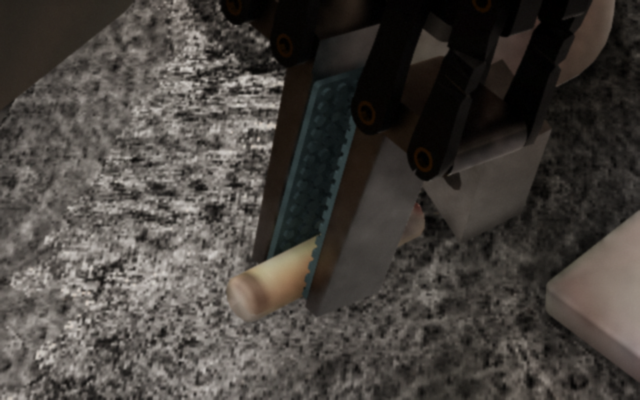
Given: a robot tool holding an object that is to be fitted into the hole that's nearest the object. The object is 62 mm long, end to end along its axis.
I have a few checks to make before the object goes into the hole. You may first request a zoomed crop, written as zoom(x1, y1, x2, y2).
zoom(330, 80, 500, 250)
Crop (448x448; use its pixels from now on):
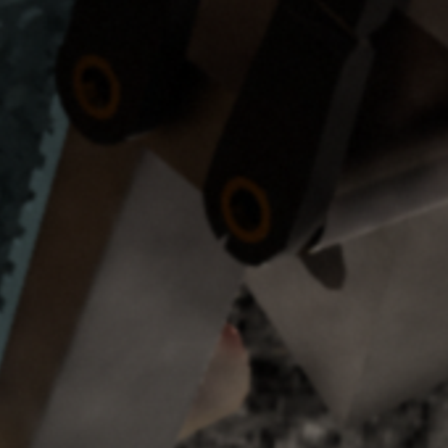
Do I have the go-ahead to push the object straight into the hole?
No. Swing the object's tail end 16° to the far side, pivoting on its leading end. Move the object 7.1 mm toward the top of the picture and 3.9 mm to the far side. Then push it straight in.
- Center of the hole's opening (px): (309, 231)
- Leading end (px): (216, 352)
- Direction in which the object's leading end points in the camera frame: [0.76, -0.37, 0.54]
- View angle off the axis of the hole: 70°
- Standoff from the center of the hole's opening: 16.8 mm
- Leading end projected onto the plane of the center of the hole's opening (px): (351, 285)
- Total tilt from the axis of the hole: 16°
